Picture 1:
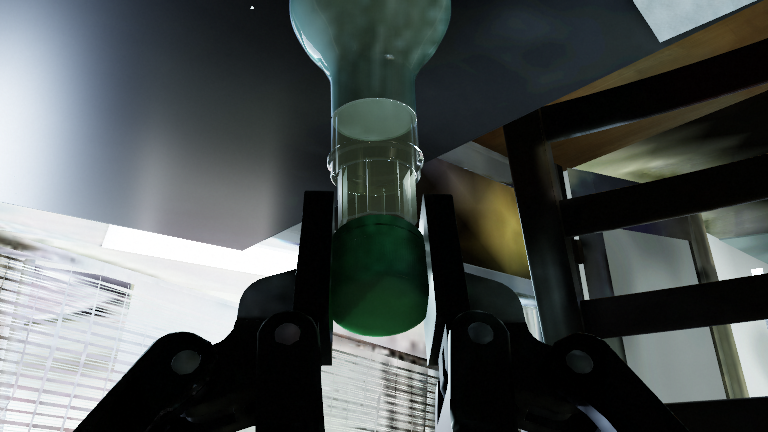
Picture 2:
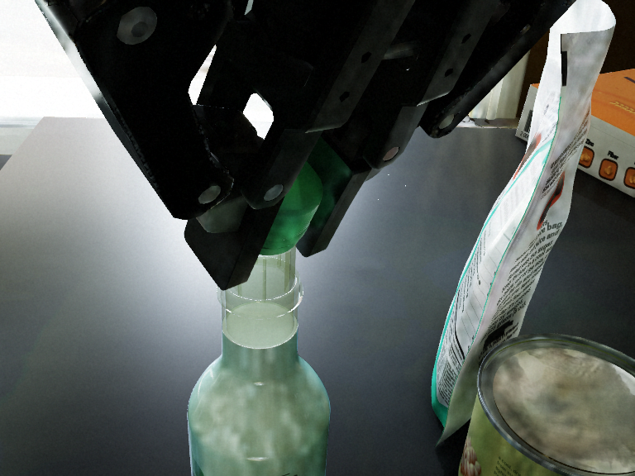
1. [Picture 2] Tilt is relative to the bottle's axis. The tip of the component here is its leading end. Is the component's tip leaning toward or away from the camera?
It's leaning away from the camera.

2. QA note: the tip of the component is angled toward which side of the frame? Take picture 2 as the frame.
Left

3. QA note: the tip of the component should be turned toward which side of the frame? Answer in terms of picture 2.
Right

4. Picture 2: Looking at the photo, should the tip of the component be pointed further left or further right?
It should be pointed further right.
